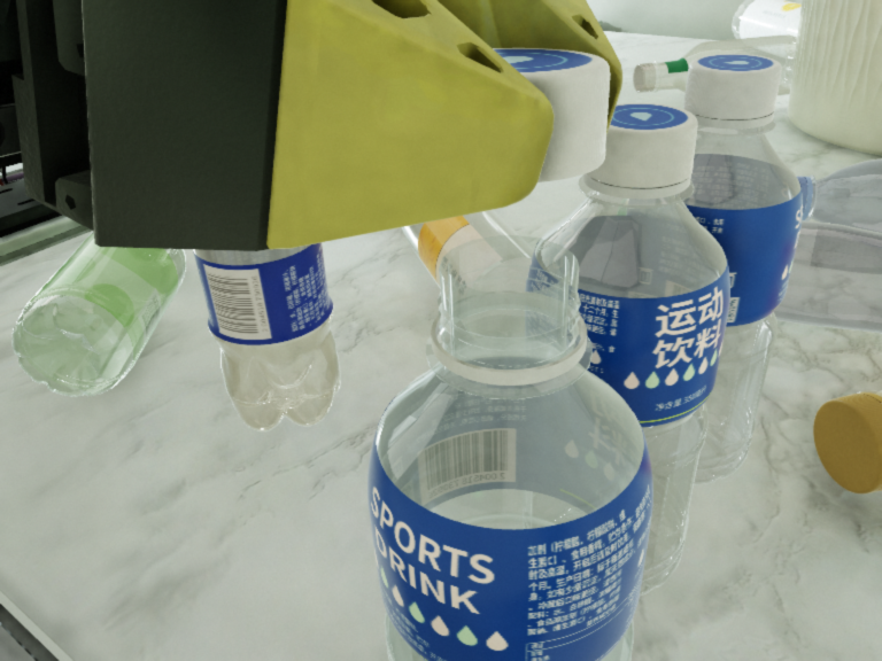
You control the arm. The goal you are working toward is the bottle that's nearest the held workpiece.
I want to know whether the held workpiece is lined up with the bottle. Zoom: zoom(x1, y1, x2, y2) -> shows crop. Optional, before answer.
zoom(280, 60, 740, 520)
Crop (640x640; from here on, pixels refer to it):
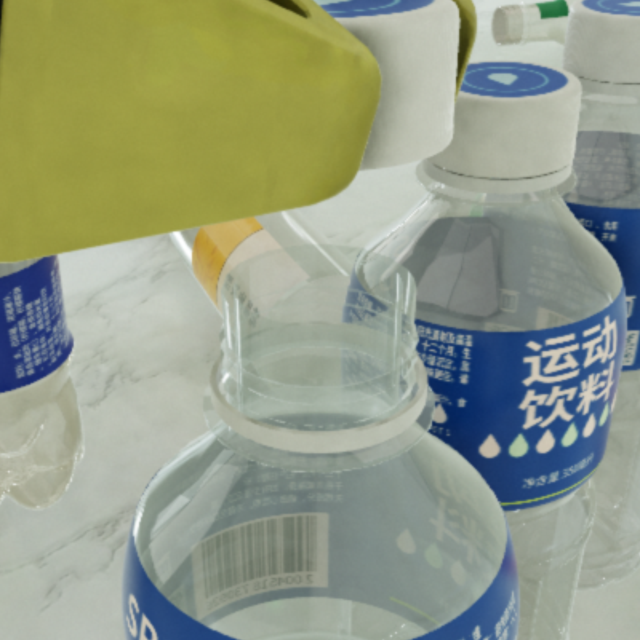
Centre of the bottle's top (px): (317,285)
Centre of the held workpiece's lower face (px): (320,134)
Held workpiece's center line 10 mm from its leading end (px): (322,48)
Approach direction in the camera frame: [0.05, 0.85, 0.53]
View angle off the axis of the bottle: 63°
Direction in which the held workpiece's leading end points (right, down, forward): [0.02, 0.88, 0.47]
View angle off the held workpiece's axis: 75°
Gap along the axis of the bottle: 22.7 mm
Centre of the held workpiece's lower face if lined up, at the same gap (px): (318,120)
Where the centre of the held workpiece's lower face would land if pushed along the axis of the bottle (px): (319,302)

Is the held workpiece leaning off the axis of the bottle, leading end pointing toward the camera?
Yes

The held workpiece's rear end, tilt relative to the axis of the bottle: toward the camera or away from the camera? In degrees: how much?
4° away

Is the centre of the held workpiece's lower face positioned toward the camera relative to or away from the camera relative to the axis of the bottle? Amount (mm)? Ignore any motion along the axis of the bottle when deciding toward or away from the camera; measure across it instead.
5.1 mm toward

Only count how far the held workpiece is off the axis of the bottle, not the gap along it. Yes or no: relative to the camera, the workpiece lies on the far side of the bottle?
No

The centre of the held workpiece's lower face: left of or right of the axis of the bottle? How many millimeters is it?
0.3 mm right
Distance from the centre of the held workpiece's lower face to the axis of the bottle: 5.1 mm
